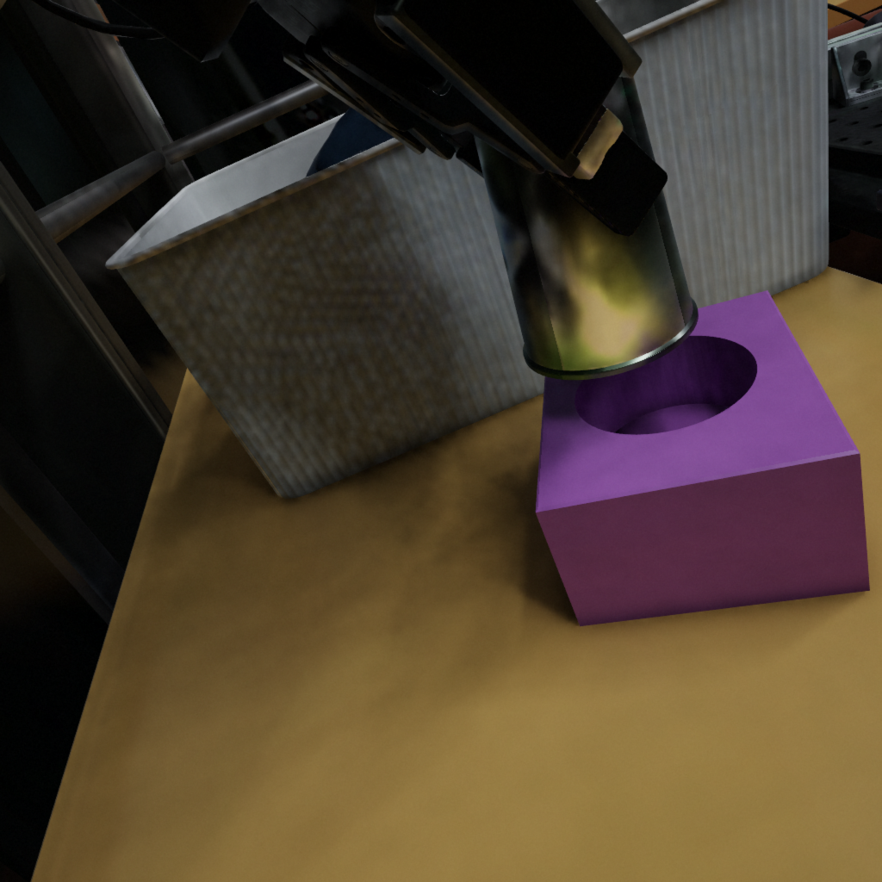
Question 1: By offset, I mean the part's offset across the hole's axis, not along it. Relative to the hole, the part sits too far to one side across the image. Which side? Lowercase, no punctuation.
left

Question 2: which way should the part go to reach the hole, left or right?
right

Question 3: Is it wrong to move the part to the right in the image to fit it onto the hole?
No

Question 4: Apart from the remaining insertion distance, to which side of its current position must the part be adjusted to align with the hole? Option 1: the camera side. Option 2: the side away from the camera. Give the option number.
1

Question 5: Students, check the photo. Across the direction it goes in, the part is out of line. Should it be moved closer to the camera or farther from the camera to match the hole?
Closer

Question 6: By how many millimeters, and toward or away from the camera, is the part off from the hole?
10 mm away from the camera.
